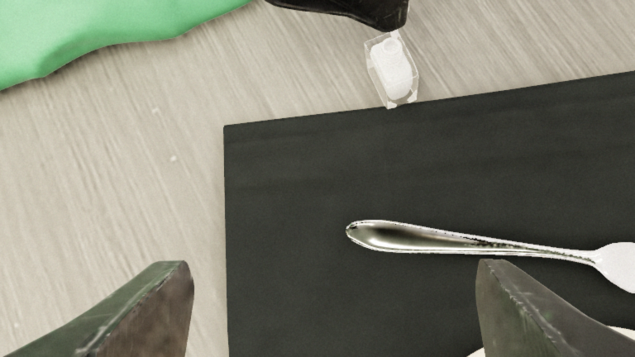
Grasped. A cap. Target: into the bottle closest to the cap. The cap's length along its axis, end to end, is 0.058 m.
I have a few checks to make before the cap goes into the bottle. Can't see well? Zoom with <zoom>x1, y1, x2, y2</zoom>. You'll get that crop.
<zoom>330, 0, 430, 100</zoom>
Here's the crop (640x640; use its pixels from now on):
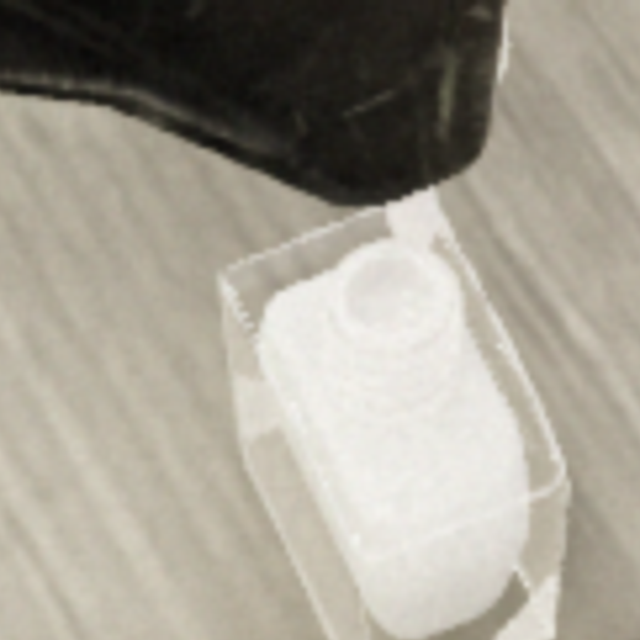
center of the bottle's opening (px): [390, 291]
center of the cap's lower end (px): [414, 244]
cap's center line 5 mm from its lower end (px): [412, 210]
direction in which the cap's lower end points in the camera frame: [0.13, 0.35, 0.93]
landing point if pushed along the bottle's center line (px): [414, 290]
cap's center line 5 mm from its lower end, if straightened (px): [413, 211]
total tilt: 2 deg
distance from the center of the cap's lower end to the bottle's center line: 2.0 mm
